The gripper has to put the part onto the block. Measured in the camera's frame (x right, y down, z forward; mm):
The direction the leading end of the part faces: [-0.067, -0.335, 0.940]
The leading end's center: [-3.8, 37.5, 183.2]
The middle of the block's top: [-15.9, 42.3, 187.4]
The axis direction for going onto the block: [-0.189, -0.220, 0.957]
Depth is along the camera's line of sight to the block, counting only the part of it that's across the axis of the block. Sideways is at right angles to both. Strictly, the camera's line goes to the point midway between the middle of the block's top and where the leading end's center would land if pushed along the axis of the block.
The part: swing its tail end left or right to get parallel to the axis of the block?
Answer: Right
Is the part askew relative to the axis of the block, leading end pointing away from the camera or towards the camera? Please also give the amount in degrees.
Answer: Towards, 5 deg
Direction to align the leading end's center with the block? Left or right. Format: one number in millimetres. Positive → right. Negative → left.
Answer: -12.4
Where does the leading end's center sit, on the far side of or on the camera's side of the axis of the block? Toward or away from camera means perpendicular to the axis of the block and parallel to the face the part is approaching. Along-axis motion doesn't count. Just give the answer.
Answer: Camera's side
